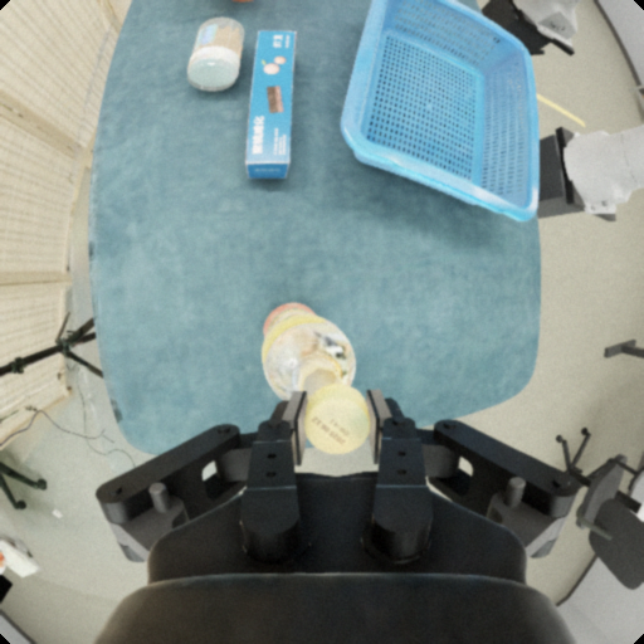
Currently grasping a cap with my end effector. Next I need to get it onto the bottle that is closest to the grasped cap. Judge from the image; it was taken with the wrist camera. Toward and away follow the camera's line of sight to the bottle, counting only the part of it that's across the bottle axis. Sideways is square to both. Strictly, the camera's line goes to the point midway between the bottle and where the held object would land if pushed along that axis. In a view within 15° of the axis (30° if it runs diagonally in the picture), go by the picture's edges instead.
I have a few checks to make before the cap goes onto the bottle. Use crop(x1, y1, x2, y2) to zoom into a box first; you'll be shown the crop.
crop(270, 360, 400, 490)
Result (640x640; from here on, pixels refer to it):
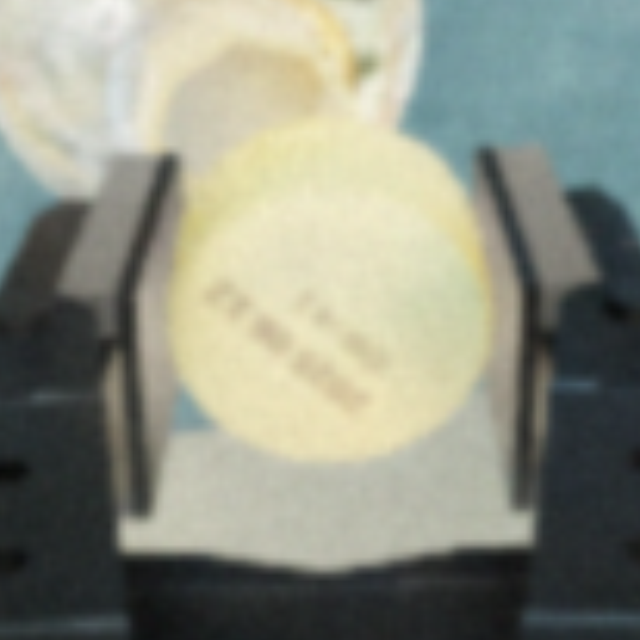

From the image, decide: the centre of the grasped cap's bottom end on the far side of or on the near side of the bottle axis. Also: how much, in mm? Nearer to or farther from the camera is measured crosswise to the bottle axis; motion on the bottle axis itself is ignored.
5.9 mm to the far side

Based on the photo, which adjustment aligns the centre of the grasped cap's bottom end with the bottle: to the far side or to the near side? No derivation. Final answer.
near side

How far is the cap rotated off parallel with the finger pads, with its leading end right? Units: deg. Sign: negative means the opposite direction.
0

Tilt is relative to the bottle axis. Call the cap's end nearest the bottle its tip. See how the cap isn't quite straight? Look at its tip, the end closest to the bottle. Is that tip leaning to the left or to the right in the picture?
Right

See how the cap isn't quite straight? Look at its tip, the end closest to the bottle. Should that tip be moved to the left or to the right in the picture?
Left

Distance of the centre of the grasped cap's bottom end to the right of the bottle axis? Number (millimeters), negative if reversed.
0.8

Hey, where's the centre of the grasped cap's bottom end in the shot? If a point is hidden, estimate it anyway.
(329, 257)

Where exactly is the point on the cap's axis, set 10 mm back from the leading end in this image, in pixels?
(329, 301)

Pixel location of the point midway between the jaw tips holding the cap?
(329, 262)

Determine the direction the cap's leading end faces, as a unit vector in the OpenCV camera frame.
[0.04, -0.15, 0.99]

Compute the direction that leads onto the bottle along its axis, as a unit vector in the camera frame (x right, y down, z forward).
[-0.17, -0.13, 0.98]

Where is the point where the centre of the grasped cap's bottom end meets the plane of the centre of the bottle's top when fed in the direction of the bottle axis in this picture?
(282, 172)

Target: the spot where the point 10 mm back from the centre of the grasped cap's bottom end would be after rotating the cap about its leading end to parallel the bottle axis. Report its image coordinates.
(352, 299)
